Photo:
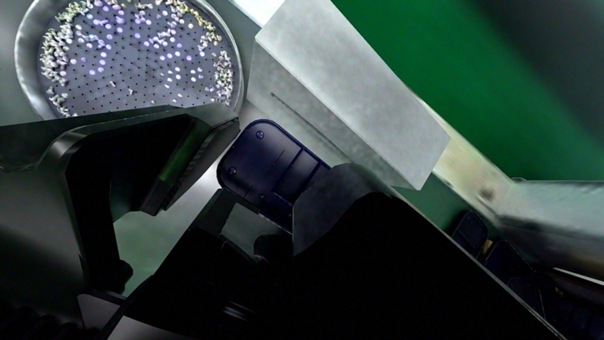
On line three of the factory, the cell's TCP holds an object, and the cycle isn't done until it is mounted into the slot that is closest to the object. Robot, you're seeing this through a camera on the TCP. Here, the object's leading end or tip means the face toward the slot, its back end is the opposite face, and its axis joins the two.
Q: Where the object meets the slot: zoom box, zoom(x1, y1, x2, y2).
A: zoom(240, 30, 440, 230)
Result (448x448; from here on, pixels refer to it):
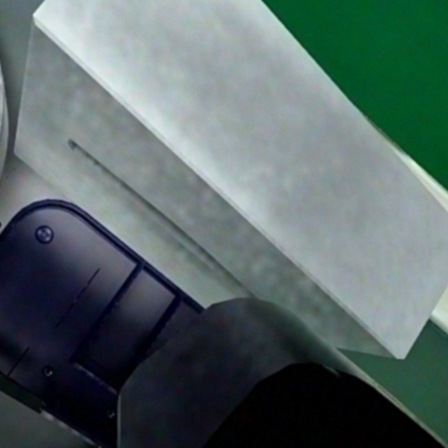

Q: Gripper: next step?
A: Shift the object 2 mm left and 7 mm away from the camera. Then slide it straight in.

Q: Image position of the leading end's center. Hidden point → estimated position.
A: [163, 275]

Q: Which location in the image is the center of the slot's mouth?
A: [180, 235]

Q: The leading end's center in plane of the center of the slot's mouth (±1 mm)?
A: No

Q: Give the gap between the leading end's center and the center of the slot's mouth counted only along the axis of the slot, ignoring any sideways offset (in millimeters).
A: 13

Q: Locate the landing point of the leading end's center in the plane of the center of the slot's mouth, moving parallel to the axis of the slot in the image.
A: [192, 233]
